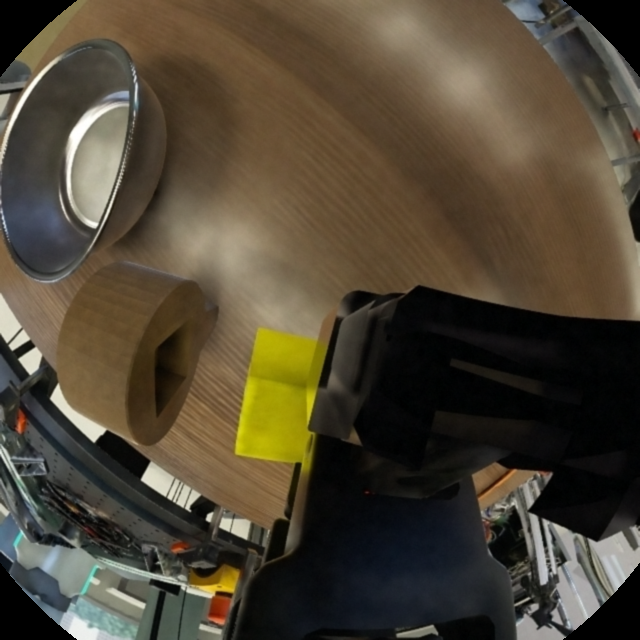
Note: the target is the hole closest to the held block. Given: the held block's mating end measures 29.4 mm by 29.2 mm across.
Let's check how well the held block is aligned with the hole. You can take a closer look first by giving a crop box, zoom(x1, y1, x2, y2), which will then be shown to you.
zoom(40, 170, 380, 510)
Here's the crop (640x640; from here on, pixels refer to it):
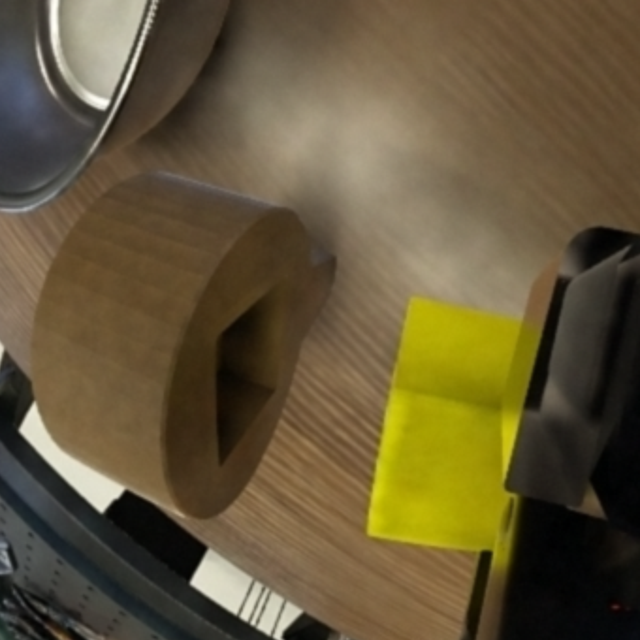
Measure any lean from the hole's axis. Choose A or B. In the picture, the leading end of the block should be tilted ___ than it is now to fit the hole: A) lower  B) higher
B
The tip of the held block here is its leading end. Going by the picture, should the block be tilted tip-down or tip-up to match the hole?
tip-up
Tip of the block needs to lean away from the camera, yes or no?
Yes
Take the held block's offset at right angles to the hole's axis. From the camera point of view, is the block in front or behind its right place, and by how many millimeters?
In front, 18 mm
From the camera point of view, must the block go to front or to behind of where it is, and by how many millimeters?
To behind, 18 mm
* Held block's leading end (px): (386, 411)
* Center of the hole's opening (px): (251, 368)
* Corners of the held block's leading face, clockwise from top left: (410, 293), (364, 537), (383, 424), (390, 391)
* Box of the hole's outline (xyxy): [215, 273, 288, 469]
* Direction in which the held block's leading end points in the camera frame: [-0.95, -0.23, -0.21]
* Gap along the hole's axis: 31 mm
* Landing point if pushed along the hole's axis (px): (217, 354)
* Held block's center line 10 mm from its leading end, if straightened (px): (445, 428)
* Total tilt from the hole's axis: 7°
